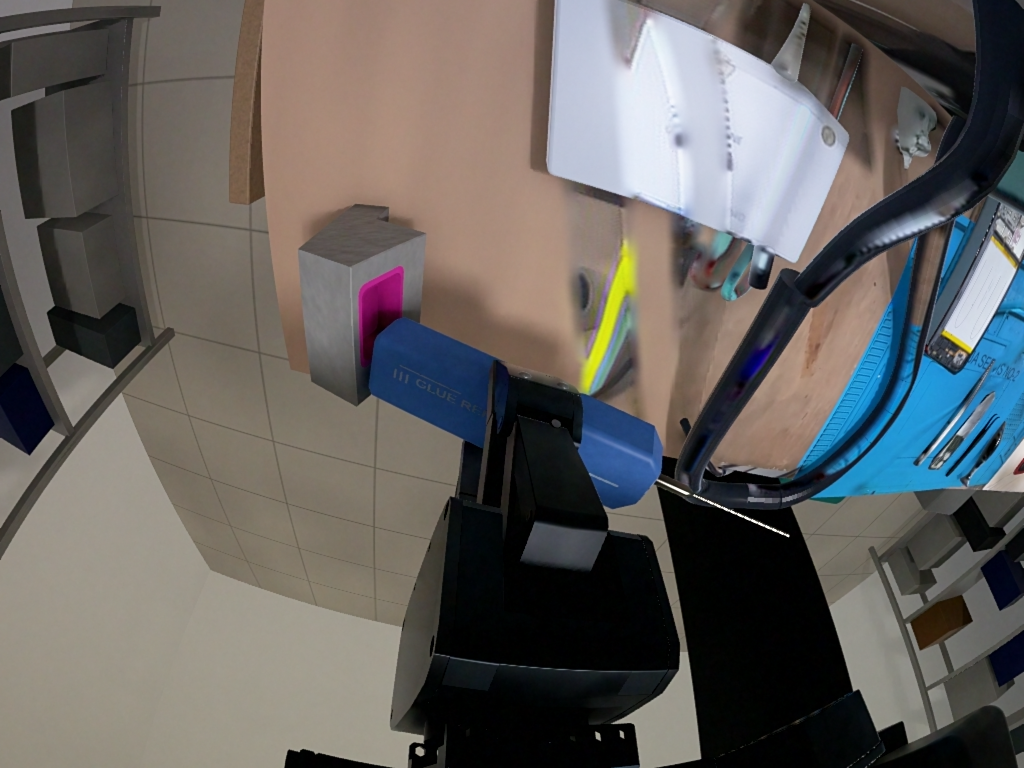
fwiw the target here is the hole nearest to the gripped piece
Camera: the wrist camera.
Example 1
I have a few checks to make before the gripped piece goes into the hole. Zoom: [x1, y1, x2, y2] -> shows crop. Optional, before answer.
[300, 130, 680, 510]
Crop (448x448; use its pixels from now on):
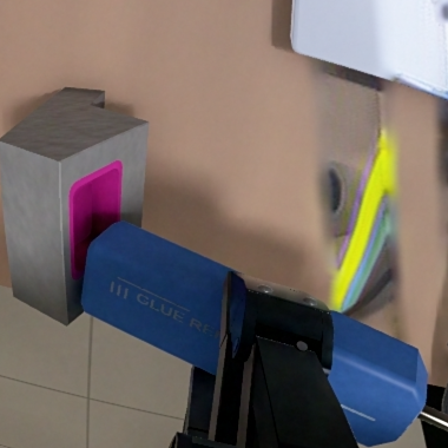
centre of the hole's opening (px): (96, 220)
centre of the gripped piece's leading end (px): (97, 263)
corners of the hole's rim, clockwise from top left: (72, 190), (119, 165), (116, 245), (75, 275)
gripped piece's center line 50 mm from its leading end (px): (209, 316)
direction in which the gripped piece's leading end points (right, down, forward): [-0.91, -0.41, 0.06]
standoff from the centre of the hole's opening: 3.6 mm
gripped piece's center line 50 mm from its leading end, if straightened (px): (205, 312)
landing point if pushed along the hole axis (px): (90, 260)

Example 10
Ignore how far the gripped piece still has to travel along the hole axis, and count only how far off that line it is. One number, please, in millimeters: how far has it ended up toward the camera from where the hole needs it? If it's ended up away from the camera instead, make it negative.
-8.2 mm

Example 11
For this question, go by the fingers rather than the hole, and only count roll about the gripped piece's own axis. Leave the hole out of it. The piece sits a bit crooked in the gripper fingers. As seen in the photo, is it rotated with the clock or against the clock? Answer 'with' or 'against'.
against

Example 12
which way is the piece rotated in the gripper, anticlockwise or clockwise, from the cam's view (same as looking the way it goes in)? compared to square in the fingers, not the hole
anticlockwise

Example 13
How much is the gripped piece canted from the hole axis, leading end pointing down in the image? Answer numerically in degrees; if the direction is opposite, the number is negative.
-1.1

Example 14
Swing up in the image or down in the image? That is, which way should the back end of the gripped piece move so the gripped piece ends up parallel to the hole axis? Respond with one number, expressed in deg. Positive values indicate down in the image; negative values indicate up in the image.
-1.1

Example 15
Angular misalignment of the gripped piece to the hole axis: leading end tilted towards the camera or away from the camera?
towards

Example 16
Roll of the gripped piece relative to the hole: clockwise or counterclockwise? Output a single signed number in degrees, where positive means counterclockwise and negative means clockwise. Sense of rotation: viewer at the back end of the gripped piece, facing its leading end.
-2.0

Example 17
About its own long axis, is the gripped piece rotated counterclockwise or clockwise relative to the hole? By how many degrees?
clockwise, 2.0 deg
